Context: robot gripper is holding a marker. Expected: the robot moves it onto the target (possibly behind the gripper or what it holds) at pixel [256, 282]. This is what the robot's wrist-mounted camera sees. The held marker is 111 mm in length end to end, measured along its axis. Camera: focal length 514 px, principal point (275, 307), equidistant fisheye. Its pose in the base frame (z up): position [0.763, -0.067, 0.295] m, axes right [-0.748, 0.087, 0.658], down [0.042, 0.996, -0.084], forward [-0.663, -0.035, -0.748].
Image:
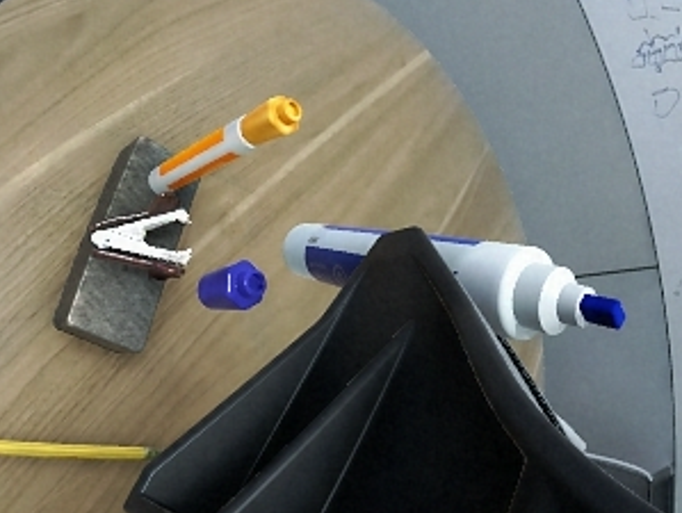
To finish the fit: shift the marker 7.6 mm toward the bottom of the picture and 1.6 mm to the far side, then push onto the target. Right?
No. Tilt the marker's tail end 11 degrees toward the top of the picture and 20 degrees to the far side, pivoting on its leading end. Then make that move, and slide it straight on.

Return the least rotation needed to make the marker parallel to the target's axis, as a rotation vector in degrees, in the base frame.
[15, -18, 0]

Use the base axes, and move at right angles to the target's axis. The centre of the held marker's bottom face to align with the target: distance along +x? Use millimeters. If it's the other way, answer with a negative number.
-2.8

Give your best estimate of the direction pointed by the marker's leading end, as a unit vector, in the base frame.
[-0.30, -0.25, -0.92]
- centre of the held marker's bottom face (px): (306, 250)
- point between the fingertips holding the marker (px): (424, 257)
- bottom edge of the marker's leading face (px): (309, 275)
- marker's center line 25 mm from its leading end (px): (345, 257)
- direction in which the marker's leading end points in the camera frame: [-0.40, -0.18, 0.90]
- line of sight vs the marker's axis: 27 degrees
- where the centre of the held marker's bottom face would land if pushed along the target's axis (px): (248, 263)
